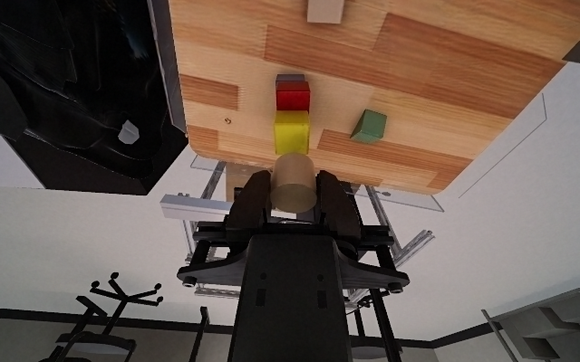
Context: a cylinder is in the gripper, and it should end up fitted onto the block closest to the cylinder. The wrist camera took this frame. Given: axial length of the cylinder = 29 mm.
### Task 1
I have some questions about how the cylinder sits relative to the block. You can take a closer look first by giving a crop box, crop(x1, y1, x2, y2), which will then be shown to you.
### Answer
crop(210, 90, 350, 230)
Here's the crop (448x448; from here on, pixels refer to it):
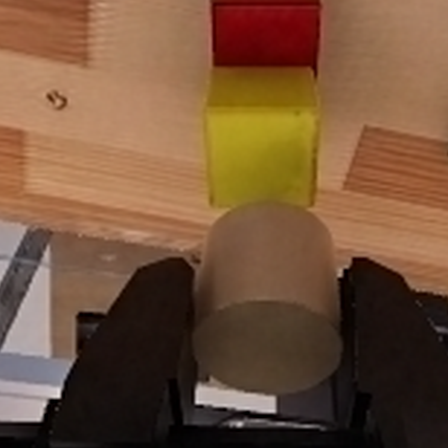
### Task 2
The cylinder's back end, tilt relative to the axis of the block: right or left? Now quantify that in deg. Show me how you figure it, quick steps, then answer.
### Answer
Leading end at (268, 251)
20 mm back along its center line: (267, 317)
If it were straight, that would be at (268, 312)
The difference has a component of 0.8 px left
At about 5.02 px/mm, that's 0.8 / 5.02 = 0.2 mm
Its back end leans asin(0.2 / 20) = 1° that way, so its leading end points right
Answer: left, 1 degree
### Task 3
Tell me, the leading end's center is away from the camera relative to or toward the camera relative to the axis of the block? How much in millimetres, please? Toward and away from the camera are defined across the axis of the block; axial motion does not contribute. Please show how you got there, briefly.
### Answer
Leading end at (268, 251), block at (261, 163)
Gap along the axis ≈ 32.2 mm
Pushed straight on, it lands at (269, 177)
Its miss has a component of 13.5 px away from the camera
Scale that way ≈ 3.39 px/mm
Offset = 13.5 / 3.39 = 4.0 mm
Answer: away, 4.0 mm
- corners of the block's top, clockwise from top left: (201, 111), (319, 110), (314, 210), (209, 211)
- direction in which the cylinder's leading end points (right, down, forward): [0.03, -0.71, 0.71]
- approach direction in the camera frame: [0.02, -0.65, 0.76]
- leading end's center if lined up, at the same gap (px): (259, 236)
